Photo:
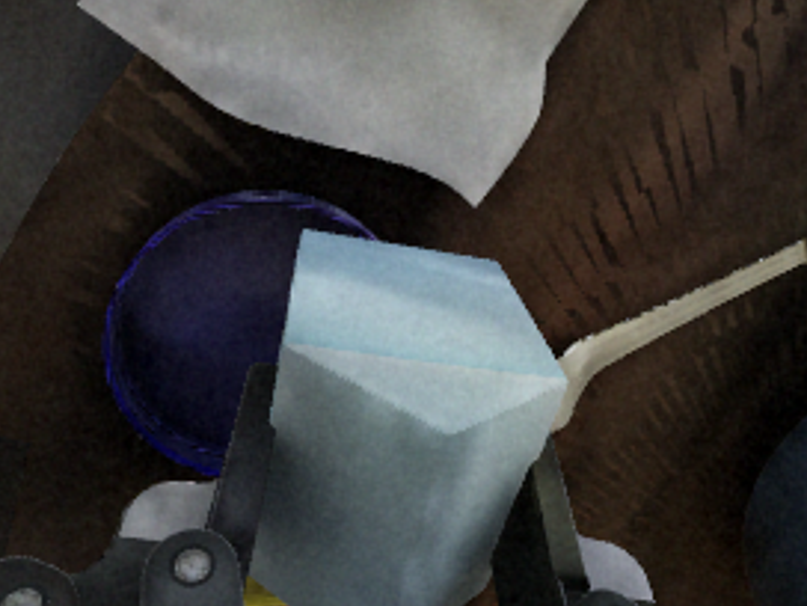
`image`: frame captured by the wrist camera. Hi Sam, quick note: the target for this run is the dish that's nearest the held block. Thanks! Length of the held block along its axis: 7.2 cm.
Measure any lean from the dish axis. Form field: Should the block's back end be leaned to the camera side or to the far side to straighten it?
The back end should be leaned 4° to the camera side.

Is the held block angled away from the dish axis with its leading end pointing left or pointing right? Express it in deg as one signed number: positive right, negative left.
4

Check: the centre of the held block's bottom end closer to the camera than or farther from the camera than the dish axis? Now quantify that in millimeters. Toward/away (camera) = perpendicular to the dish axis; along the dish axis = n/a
14.4 mm closer

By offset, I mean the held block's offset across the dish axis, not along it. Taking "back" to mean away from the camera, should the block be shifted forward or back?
back

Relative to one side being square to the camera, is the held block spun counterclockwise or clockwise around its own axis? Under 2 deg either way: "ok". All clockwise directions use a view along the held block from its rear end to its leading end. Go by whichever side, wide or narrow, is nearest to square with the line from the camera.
clockwise

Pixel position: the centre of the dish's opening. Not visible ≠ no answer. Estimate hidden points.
[266, 352]

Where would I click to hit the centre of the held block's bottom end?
[380, 335]

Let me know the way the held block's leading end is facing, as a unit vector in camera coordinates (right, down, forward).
[-0.10, -0.43, 0.90]

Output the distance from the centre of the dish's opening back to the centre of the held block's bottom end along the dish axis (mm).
29.9

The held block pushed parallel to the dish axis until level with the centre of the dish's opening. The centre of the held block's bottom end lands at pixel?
[365, 293]
